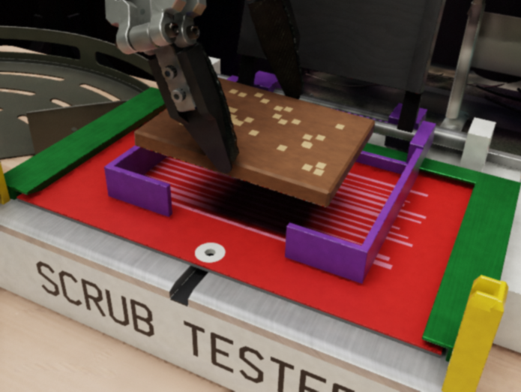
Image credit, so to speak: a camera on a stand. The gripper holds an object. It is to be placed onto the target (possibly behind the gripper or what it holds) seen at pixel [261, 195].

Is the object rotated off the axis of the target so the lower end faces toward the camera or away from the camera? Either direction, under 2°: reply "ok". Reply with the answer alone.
ok

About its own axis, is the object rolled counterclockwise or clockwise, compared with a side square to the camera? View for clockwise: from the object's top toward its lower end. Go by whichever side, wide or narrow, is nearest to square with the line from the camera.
clockwise

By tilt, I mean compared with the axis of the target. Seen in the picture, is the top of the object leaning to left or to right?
right

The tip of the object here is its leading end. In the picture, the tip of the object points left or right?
left

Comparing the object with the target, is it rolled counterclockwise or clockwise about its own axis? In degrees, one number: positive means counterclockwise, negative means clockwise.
+3

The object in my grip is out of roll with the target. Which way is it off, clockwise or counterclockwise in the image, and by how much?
Counterclockwise, by 3°.

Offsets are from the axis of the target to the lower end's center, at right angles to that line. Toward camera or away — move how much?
6 mm away from the camera.

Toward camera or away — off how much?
6 mm toward the camera.
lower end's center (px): (260, 140)
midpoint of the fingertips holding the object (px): (268, 143)
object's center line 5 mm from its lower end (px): (261, 131)
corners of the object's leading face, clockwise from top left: (133, 146), (211, 88), (373, 134), (327, 209)
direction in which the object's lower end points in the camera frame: [-0.10, 0.83, 0.55]
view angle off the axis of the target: 55°
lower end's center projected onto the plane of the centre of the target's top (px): (259, 201)
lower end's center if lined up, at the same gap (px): (262, 134)
